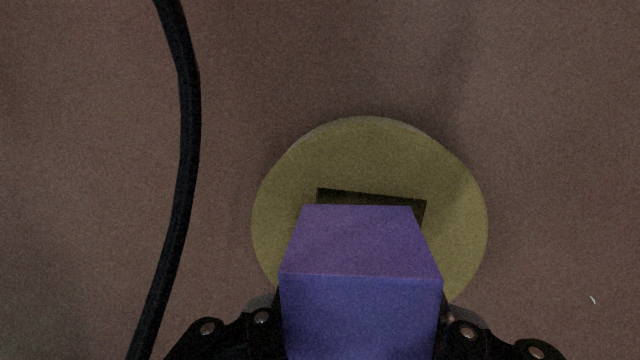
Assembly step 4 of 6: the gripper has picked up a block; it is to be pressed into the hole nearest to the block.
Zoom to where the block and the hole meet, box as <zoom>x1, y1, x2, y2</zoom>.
<zoom>200, 70, 490, 360</zoom>
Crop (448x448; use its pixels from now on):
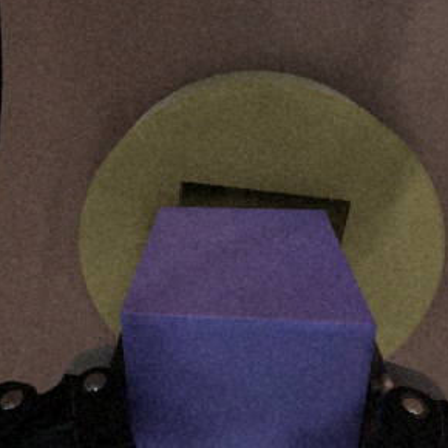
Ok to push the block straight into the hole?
Not yet. Twist the block 7° clockwise, as seen from its back end. Shift the block 6 mm right. Then slide it straight in.
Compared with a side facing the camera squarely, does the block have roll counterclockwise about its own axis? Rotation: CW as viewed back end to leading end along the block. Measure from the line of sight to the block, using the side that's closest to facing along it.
no
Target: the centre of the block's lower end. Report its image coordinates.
(239, 277)
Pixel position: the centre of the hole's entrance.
(252, 264)
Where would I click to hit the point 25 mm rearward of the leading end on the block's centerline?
(240, 321)
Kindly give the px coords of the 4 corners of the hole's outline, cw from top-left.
(180, 181), (351, 201), (317, 339), (168, 318)
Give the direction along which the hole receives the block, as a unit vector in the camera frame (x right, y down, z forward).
[0.11, -0.34, 0.93]
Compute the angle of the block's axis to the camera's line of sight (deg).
35
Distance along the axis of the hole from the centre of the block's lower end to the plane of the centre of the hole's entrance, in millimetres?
9 mm
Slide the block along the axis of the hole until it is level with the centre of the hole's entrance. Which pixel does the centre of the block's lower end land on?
(239, 265)
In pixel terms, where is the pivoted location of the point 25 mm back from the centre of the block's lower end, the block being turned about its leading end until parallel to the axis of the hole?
(240, 320)
